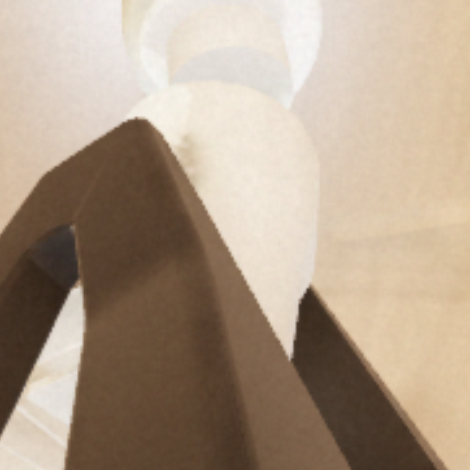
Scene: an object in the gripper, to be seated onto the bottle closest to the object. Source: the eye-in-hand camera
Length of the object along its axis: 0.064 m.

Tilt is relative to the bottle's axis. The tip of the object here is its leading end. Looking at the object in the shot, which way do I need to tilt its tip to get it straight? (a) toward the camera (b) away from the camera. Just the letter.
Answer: a

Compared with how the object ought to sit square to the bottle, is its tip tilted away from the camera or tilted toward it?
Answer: Away from the camera

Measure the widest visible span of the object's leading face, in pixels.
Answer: 206 px

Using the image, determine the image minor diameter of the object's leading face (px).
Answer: 151 px

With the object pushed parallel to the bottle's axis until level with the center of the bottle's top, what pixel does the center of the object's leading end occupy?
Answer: [210, 106]

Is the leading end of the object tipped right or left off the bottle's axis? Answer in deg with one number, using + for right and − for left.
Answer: 10

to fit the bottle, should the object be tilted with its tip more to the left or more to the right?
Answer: left

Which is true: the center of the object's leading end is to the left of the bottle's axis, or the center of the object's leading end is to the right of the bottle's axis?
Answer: Left

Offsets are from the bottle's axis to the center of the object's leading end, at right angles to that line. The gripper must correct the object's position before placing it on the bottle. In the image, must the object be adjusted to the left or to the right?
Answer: To the right

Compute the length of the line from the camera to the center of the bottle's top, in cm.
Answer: 11.7 cm

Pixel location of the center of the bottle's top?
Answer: [231, 94]

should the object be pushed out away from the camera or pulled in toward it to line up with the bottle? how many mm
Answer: pulled in toward the camera, 2 mm

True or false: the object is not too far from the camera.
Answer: False

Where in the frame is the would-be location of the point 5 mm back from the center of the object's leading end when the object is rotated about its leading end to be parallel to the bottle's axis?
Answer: [219, 194]

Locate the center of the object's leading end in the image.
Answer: [216, 159]

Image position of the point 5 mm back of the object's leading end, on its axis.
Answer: [211, 192]
